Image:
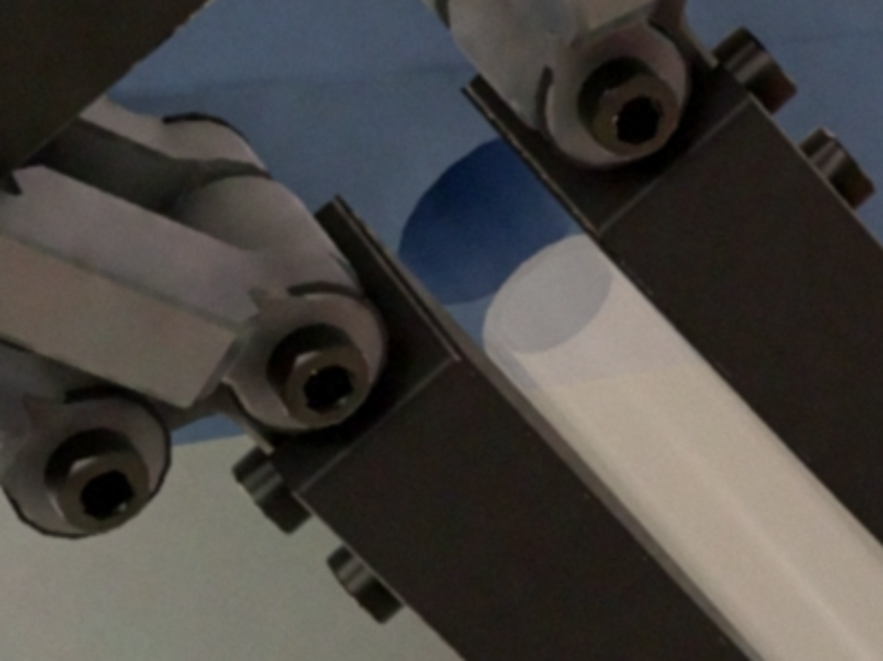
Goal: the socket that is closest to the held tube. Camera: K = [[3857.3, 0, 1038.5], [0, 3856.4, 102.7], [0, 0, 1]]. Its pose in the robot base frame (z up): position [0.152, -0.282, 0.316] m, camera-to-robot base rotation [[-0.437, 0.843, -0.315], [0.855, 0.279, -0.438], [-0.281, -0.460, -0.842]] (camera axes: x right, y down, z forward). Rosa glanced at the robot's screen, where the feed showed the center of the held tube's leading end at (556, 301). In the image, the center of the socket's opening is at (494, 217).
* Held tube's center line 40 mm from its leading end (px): (865, 654)
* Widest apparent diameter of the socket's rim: 225 px
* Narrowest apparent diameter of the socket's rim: 131 px
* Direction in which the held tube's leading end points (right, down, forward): [-0.60, -0.59, 0.54]
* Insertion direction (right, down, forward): [-0.60, -0.60, 0.53]
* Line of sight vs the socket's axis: 54°
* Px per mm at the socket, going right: 12.8
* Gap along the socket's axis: 15 mm
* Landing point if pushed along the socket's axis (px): (452, 180)
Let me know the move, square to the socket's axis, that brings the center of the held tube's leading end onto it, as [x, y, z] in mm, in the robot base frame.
[-0.4, 0.2, -7.2]
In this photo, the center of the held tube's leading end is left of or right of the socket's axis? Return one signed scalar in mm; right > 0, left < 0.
-1
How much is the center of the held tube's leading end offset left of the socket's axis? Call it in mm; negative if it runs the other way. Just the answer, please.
1
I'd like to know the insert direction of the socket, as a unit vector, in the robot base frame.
[-0.41, -0.91, 0.00]
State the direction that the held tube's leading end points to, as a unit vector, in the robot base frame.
[-0.40, -0.92, -0.02]
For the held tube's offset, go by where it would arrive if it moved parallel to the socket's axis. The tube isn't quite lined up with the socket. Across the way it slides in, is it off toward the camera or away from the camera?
toward
